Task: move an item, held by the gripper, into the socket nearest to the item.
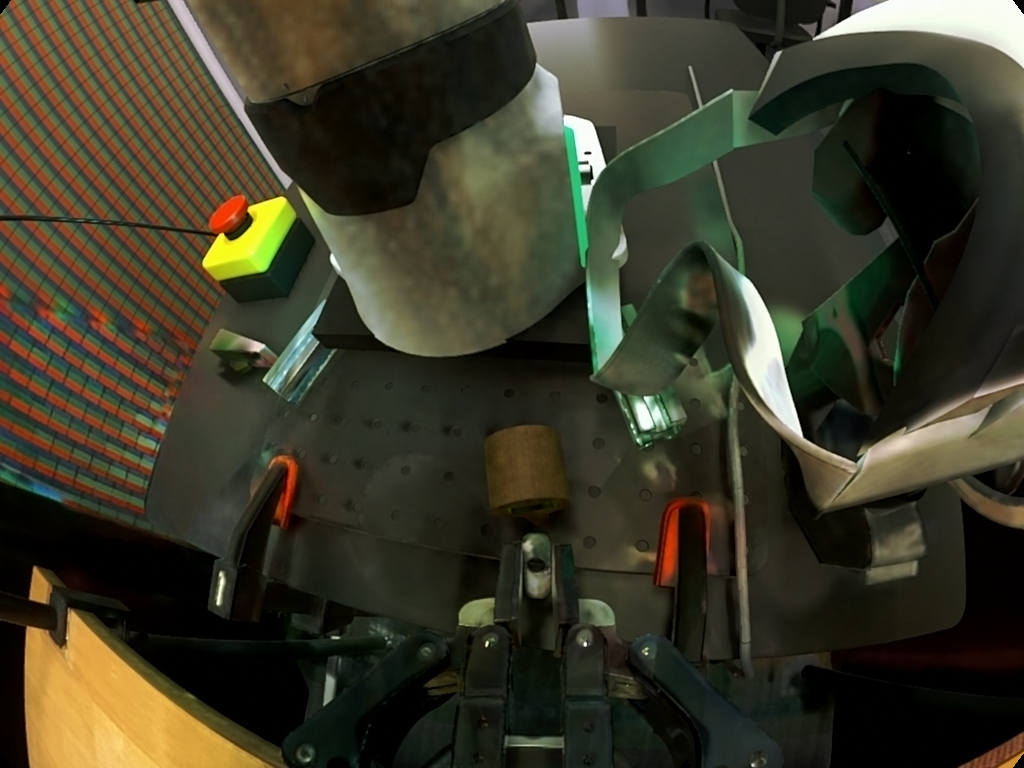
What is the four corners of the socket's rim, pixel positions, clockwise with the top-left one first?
[506, 508], [552, 501], [554, 507], [511, 513]
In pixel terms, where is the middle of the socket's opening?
[531, 508]
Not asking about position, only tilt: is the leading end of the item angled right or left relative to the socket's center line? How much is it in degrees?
right, 6 deg
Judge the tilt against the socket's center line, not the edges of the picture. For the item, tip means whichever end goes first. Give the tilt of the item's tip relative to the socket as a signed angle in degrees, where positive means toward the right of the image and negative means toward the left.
+6°
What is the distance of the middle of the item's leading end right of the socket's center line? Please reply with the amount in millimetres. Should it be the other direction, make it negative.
0.5
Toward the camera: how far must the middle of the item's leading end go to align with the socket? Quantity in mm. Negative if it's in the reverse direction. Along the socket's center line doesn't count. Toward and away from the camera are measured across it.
3.7
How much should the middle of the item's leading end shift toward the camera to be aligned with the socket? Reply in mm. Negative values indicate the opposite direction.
3.7
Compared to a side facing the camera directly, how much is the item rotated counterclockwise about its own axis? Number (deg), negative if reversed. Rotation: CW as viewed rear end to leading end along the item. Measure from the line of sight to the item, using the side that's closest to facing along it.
-2
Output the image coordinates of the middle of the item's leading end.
[535, 533]
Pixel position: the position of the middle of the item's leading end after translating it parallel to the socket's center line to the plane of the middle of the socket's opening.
[532, 510]
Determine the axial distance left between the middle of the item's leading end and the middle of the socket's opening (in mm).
9.7 mm
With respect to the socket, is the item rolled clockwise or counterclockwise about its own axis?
clockwise
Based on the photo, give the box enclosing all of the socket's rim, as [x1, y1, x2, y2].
[506, 501, 554, 513]
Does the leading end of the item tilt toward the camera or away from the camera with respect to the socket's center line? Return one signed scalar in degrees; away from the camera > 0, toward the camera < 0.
-2
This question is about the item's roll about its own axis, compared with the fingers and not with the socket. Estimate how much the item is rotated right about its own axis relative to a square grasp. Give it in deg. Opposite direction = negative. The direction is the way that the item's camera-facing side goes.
1
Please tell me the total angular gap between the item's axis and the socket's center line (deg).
6 deg
